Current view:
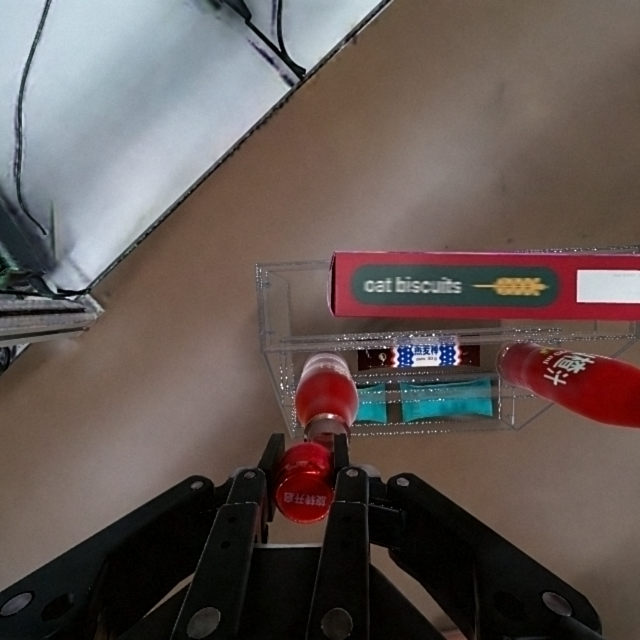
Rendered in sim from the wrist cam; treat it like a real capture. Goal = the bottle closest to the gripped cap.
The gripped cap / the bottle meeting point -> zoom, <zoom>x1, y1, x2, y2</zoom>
<zoom>240, 410, 380, 550</zoom>
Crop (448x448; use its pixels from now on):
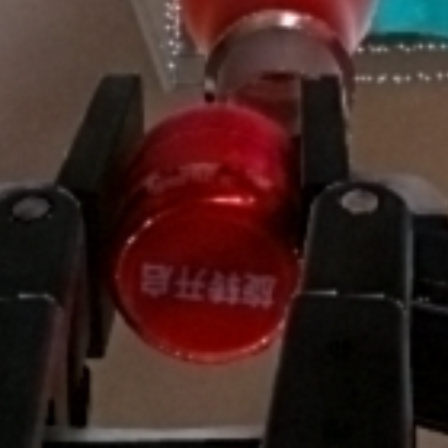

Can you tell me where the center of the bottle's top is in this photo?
(280, 136)

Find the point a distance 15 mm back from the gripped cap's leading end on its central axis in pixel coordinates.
(210, 260)

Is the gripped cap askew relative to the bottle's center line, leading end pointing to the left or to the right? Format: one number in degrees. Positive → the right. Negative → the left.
-1

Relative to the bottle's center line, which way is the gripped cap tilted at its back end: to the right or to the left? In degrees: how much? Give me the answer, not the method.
right, 1°

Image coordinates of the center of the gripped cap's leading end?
(216, 185)

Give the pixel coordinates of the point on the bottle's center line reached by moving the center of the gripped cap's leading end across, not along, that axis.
(281, 187)

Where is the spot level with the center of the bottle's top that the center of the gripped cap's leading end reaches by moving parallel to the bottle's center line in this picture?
(221, 133)

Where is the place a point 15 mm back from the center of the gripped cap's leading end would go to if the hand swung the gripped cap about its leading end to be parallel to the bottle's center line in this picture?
(209, 250)

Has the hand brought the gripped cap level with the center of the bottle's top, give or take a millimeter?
no

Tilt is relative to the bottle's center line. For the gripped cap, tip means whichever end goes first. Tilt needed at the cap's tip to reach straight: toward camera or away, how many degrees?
Away, 6°

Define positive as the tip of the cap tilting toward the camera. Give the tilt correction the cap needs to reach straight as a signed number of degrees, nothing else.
-6
